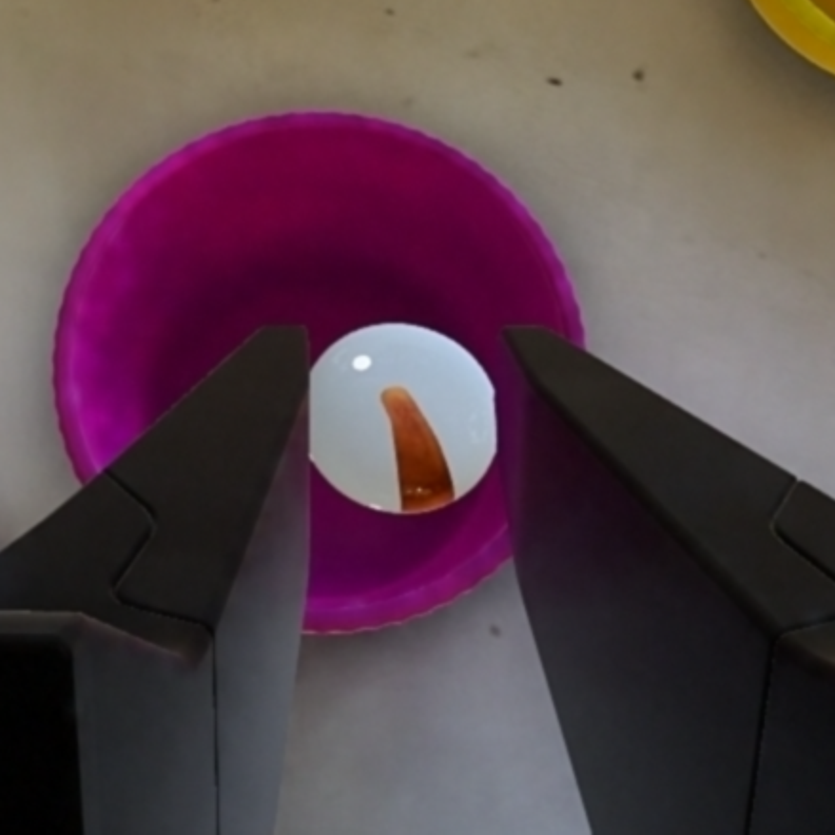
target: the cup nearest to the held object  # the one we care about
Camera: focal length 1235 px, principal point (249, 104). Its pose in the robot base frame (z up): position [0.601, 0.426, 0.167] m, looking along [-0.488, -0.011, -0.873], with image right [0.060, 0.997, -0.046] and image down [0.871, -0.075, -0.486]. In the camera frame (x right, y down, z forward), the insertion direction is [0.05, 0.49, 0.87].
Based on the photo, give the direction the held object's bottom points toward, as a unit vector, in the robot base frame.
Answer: [0.22, -0.03, -0.98]
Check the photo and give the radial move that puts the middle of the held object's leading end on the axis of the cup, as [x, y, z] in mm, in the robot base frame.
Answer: [-14.5, -6.1, 0.0]
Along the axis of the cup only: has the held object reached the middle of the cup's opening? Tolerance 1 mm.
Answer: no
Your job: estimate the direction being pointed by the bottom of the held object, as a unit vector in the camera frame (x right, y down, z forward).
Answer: [0.03, 0.66, 0.75]
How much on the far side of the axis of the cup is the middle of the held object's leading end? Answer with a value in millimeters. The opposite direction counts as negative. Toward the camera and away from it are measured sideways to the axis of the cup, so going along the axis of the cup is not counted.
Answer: -13
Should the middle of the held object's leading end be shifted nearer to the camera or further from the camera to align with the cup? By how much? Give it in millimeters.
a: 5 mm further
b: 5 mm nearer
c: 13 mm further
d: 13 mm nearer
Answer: c
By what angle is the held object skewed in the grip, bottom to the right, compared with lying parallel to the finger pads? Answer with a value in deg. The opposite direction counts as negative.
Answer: 0
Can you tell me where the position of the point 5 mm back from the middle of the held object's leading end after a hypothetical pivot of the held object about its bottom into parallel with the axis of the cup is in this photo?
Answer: (400, 415)
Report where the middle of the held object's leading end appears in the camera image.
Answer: (397, 429)
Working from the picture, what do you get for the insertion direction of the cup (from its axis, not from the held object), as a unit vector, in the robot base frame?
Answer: [0.00, 0.00, -1.00]
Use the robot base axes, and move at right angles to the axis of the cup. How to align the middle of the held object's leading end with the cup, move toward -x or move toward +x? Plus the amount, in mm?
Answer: 14 mm -x
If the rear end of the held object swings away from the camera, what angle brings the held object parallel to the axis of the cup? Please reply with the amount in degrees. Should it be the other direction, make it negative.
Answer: -12
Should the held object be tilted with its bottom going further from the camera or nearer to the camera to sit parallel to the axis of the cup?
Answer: further
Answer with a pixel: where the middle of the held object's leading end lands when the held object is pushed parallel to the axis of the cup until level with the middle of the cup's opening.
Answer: (387, 472)
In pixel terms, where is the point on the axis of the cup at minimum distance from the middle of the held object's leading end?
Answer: (317, 286)
